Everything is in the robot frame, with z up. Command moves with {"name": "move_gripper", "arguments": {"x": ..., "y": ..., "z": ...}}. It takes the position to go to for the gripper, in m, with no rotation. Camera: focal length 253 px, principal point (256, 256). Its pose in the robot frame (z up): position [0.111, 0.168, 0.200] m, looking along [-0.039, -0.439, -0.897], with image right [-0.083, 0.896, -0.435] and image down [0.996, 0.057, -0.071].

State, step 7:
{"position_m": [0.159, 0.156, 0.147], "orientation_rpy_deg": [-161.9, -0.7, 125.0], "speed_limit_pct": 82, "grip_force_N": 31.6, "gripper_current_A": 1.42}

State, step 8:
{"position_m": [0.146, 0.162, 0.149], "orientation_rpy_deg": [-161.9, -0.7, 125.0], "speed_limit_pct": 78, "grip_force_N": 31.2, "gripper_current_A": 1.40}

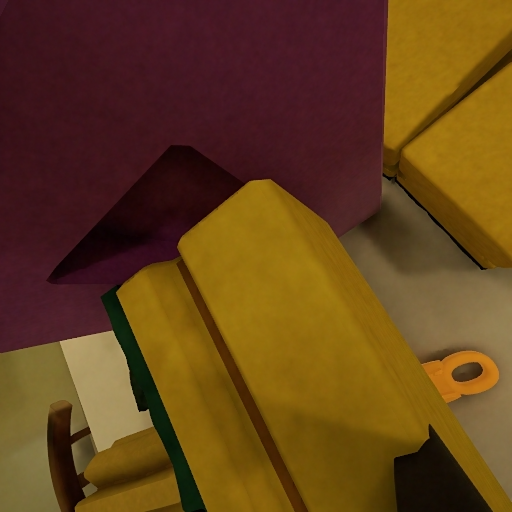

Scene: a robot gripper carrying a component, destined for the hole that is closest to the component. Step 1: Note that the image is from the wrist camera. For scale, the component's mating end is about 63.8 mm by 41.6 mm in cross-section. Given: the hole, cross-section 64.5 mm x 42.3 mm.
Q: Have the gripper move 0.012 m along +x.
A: {"name": "move_gripper", "arguments": {"x": 0.158, "y": 0.162, "z": 0.149}}
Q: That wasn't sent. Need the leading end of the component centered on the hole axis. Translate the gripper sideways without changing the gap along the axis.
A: {"name": "move_gripper", "arguments": {"x": 0.151, "y": 0.156, "z": 0.152}}
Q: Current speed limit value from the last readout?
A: 78%
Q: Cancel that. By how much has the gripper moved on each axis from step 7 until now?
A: [-0.013, 0.006, 0.002]
